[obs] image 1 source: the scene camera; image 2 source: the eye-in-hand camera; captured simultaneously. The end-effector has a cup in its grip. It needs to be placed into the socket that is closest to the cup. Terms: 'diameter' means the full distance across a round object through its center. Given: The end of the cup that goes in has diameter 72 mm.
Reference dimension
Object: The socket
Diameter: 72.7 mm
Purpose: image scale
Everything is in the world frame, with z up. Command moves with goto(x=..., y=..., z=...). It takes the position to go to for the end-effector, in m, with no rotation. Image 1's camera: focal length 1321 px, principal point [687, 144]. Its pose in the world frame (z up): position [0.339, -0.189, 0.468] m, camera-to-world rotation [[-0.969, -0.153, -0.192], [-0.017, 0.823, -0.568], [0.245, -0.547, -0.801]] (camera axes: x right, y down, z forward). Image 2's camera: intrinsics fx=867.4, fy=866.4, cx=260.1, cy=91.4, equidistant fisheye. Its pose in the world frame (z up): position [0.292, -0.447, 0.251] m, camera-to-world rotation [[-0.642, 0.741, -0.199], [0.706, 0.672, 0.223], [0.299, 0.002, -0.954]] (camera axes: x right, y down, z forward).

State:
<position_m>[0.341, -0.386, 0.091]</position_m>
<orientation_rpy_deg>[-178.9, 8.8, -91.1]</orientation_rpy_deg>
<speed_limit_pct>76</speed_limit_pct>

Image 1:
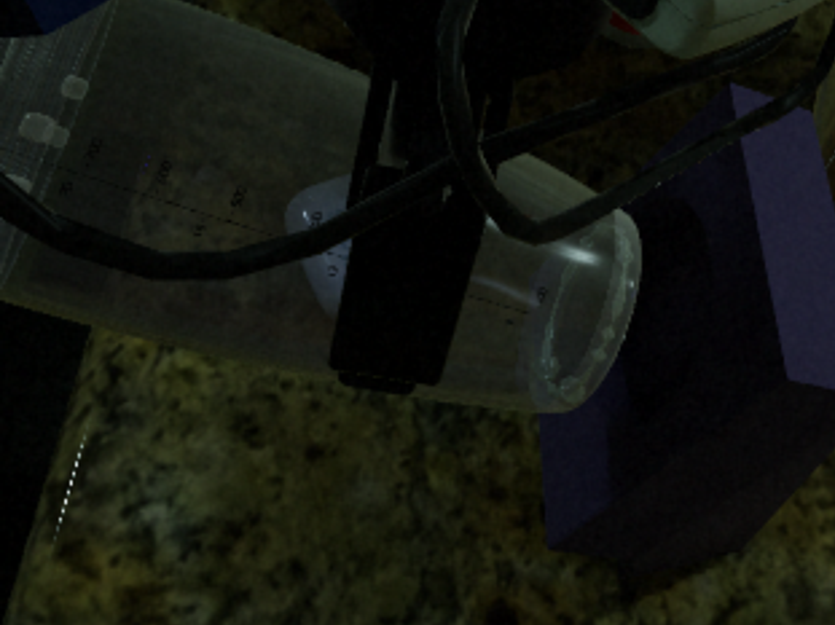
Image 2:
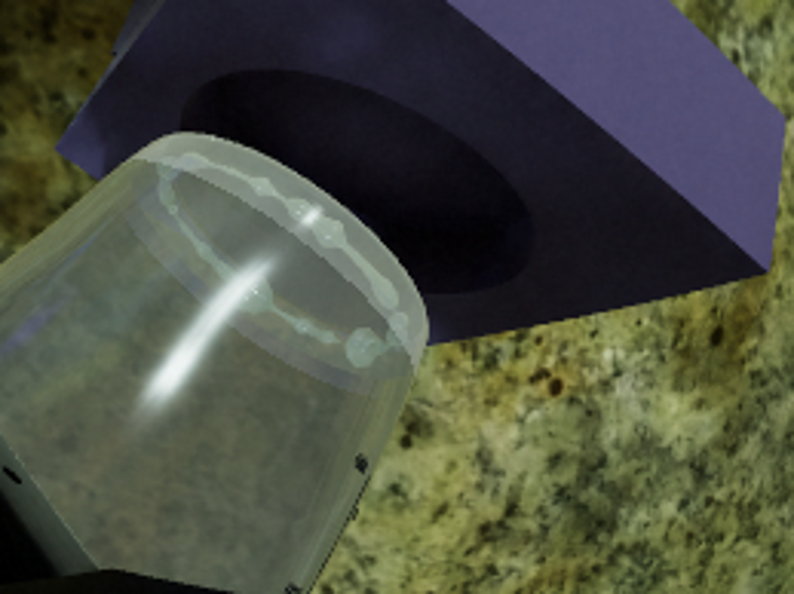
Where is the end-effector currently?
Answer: [0.341, -0.386, 0.091]
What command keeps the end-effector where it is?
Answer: goto(x=0.341, y=-0.386, z=0.091)
